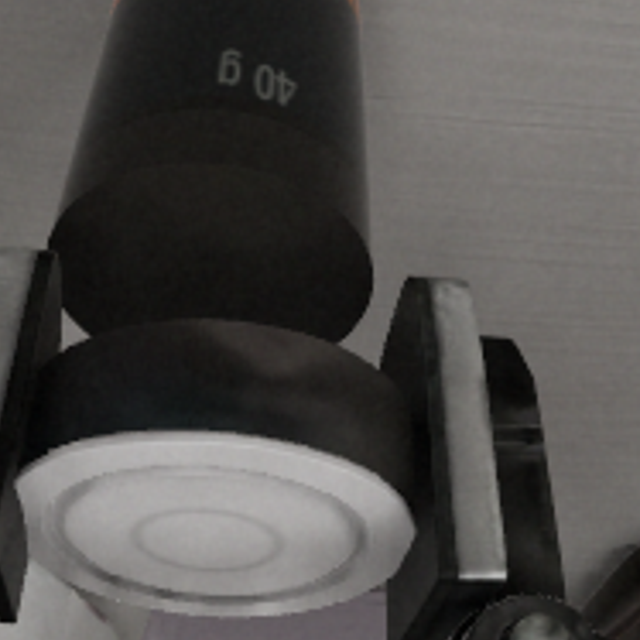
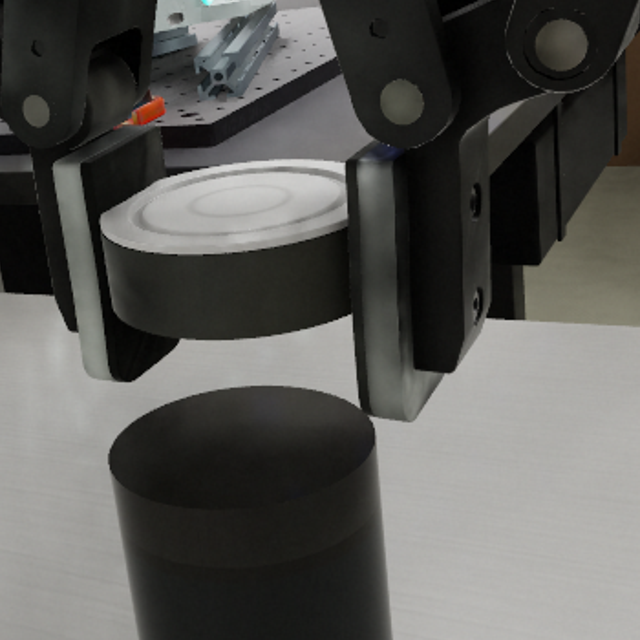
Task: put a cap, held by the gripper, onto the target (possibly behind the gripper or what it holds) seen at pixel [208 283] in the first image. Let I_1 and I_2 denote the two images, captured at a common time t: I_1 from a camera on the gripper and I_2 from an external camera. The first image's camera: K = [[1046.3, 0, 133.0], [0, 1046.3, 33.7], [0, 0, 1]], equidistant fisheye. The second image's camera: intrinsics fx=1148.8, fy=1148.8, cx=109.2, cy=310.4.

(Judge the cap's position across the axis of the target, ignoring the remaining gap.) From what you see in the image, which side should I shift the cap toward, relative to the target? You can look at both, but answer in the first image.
The left
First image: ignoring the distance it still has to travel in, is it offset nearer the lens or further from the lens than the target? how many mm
nearer the lens, 3.8 mm
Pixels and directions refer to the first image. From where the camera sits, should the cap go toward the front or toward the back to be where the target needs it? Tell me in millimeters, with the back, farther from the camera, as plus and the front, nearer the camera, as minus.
+3.8 mm
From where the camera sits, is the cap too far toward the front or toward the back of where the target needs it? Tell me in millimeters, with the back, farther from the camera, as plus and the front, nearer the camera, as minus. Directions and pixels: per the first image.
-3.8 mm
